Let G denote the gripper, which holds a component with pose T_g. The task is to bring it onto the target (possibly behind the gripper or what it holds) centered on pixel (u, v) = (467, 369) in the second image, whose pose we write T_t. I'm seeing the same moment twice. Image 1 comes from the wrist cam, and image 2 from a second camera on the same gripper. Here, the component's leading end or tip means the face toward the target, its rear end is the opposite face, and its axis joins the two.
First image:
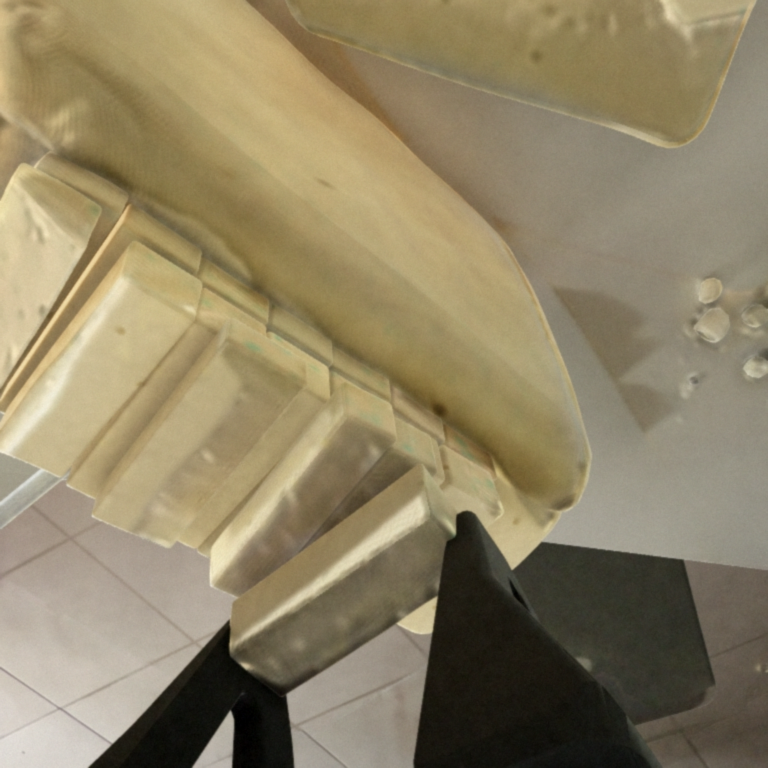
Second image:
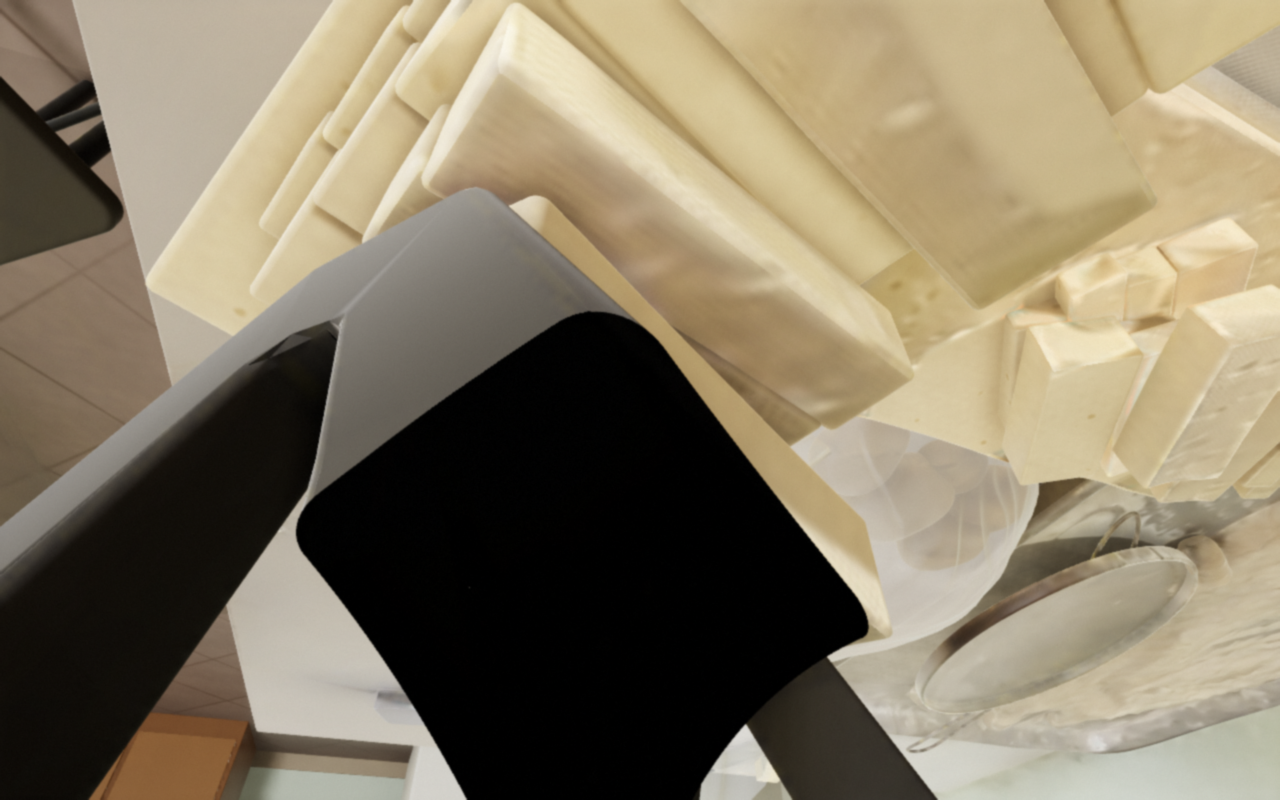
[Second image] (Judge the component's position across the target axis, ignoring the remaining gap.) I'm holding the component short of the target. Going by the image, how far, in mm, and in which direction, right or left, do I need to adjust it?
19.7 mm, left
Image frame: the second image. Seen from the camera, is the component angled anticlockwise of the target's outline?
No
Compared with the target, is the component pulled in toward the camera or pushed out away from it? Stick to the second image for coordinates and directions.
Pulled in
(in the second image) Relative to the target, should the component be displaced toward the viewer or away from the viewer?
Away from the viewer
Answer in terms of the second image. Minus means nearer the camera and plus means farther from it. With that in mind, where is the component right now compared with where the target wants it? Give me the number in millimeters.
-15.8 mm
